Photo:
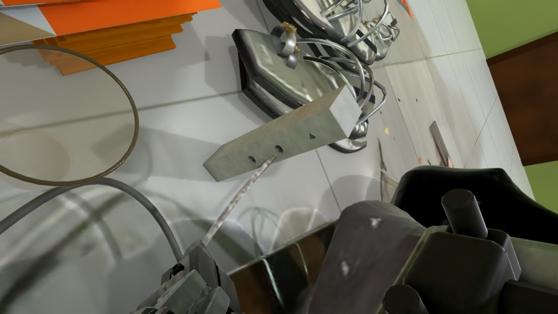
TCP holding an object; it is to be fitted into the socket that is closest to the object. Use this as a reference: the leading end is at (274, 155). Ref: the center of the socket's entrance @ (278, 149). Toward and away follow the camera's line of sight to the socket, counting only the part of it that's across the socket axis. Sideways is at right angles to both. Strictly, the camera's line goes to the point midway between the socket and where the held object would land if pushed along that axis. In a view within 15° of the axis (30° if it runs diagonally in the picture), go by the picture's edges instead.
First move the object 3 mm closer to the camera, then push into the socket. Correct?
Yes. It's already straight, so go ahead.
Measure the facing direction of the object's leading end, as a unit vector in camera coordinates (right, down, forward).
[0.45, -0.60, 0.66]
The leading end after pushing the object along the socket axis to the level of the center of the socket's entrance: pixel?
(277, 151)
